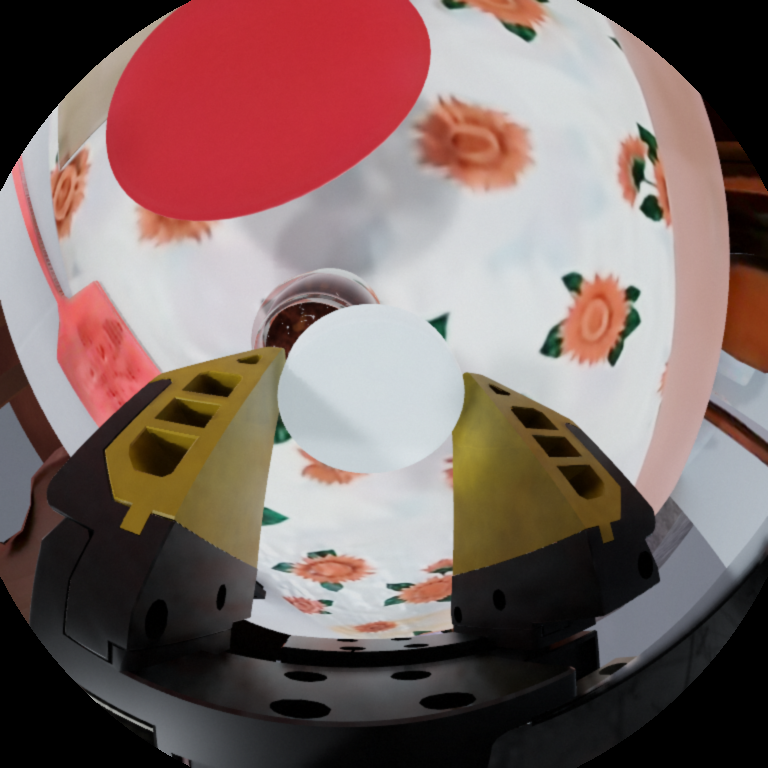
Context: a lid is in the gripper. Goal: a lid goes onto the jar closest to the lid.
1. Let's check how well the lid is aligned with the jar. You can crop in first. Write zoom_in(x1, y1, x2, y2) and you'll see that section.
zoom_in(100, 220, 520, 640)
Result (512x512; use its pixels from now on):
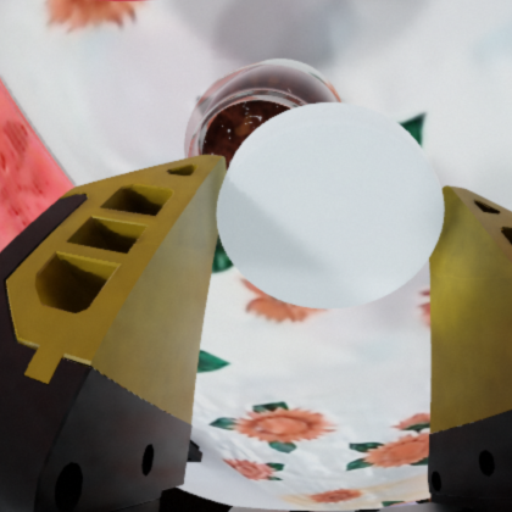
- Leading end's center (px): (330, 206)
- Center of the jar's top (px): (258, 171)
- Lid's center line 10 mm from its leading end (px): (331, 229)
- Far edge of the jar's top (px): (250, 236)
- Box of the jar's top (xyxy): [185, 93, 336, 237]
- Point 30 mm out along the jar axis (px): (241, 213)
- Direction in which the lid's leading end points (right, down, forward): [-0.08, -0.52, 0.85]
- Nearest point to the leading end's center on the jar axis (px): (244, 205)
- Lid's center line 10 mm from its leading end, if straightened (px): (331, 225)
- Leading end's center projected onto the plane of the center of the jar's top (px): (327, 171)
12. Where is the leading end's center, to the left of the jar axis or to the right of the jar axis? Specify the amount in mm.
22.4 mm right
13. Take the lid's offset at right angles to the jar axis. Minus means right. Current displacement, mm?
-22.4 mm
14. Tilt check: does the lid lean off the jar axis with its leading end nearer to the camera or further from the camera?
Nearer
